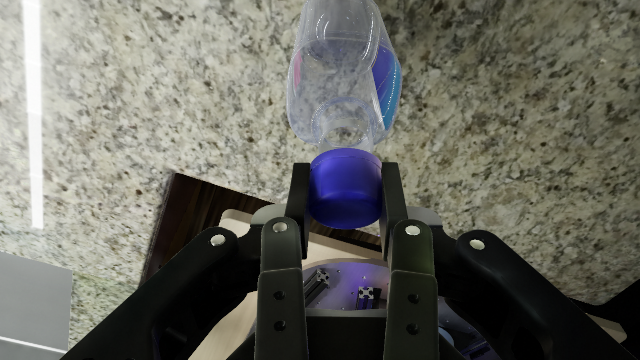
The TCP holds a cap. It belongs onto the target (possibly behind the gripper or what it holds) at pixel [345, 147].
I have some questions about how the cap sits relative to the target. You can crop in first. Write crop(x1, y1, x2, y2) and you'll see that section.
crop(290, 80, 450, 240)
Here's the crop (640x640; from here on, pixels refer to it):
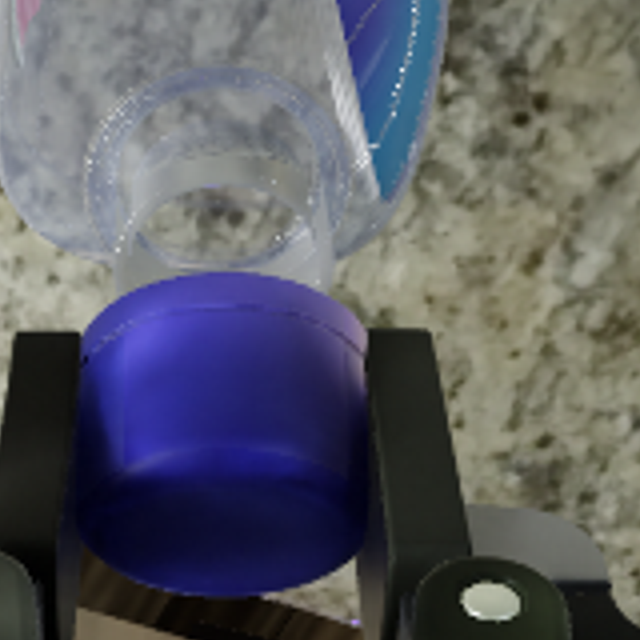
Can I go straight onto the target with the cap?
No. Swing the cap's rear end 20.2° toward the viewer, pivoting on its leading end. Then slide it straight on.
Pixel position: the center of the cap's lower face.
[223, 359]
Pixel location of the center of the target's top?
[223, 269]
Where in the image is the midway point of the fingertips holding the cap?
[223, 403]
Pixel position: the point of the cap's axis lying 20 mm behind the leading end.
[224, 527]
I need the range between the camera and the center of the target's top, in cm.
18.2 cm
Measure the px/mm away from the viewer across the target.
7.5
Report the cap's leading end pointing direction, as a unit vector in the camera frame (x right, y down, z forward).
[0.03, -0.84, 0.54]
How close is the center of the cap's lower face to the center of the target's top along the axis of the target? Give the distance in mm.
17.4 mm
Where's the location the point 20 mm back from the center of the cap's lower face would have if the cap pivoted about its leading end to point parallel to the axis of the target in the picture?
[229, 481]
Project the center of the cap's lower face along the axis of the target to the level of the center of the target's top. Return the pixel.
[220, 270]
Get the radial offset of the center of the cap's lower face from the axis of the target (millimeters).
0.4 mm
